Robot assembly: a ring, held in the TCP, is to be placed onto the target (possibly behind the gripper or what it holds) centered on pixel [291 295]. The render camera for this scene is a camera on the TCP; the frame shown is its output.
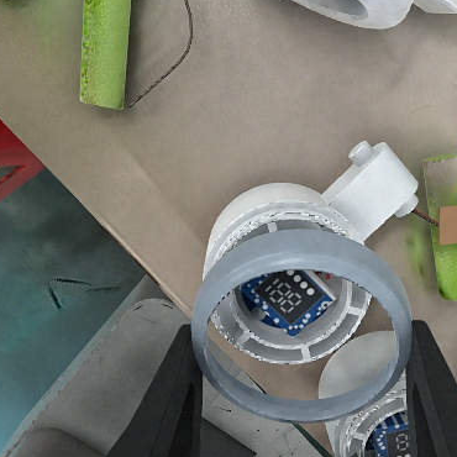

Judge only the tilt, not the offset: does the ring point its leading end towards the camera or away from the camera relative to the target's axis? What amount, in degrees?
towards, 10°

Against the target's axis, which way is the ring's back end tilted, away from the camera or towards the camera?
away

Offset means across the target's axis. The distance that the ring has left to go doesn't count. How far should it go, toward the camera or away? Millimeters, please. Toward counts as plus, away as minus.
+0.8 mm

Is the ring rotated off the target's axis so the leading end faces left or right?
right
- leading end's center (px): (301, 326)
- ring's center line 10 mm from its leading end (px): (300, 349)
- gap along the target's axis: 23.1 mm
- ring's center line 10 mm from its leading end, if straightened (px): (306, 342)
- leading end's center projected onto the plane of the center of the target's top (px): (292, 296)
